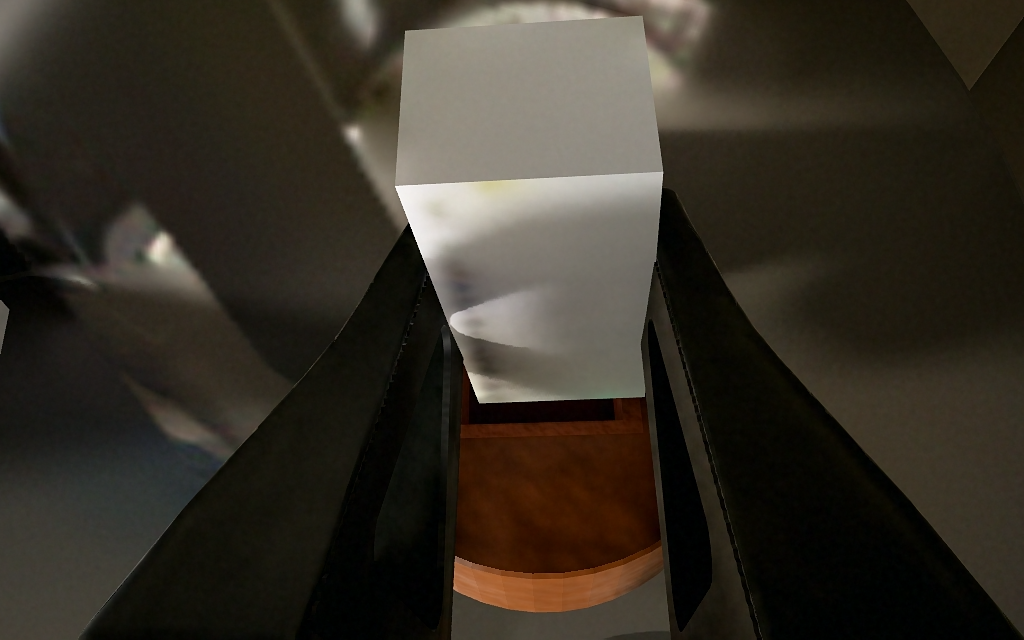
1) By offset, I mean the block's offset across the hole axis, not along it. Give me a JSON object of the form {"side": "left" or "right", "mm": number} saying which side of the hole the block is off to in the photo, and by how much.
{"side": "right", "mm": 3.6}
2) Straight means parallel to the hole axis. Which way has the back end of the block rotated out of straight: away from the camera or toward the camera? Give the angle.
Toward the camera, 5°
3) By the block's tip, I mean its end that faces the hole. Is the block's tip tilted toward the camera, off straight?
No.
